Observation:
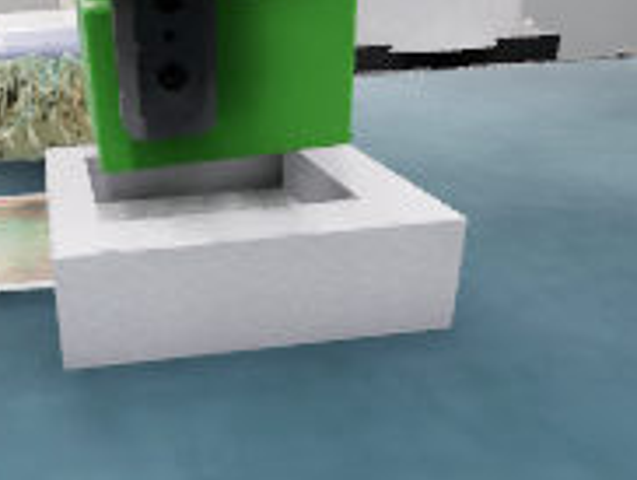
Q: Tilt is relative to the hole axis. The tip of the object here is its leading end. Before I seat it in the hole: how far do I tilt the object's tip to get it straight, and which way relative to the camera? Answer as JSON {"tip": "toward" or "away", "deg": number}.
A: {"tip": "toward", "deg": 2}
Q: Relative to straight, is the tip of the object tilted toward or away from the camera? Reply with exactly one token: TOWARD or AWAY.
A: AWAY
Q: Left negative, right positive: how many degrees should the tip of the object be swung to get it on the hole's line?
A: -2°
